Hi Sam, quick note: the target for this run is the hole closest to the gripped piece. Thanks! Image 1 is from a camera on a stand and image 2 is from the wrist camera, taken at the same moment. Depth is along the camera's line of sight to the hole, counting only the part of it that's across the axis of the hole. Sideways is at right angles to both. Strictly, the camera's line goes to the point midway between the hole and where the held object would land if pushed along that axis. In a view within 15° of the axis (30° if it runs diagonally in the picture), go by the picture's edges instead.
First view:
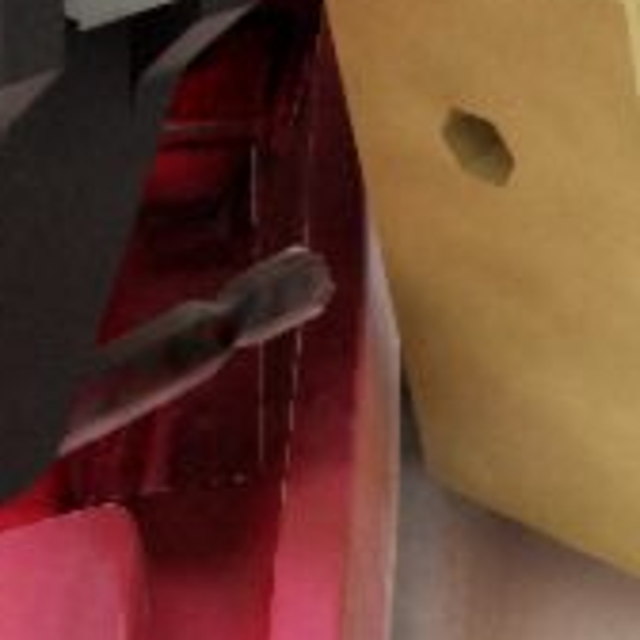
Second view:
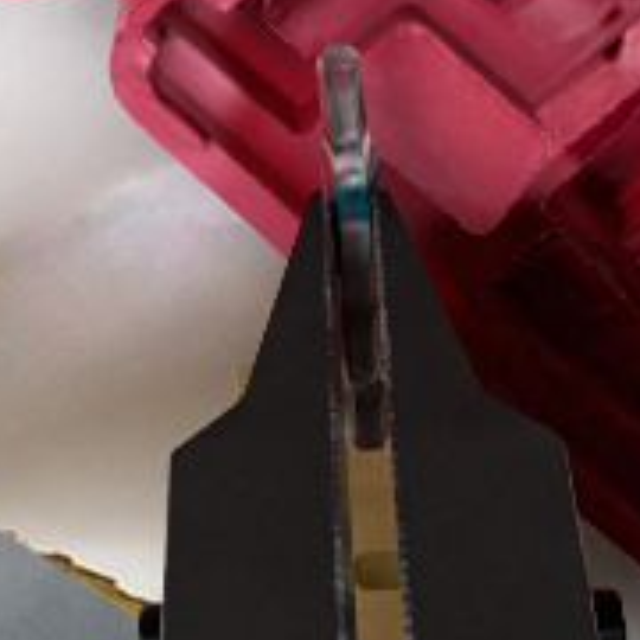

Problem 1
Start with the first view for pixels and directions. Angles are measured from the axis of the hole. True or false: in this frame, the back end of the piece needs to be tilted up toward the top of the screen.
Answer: False
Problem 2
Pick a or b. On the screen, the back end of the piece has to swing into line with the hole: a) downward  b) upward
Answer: a
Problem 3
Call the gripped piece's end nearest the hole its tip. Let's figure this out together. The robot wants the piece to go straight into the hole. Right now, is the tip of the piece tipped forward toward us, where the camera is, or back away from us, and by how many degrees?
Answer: Back away from us, 9 degrees.
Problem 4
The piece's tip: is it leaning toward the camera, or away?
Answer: away
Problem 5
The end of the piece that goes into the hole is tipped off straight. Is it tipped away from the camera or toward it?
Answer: away
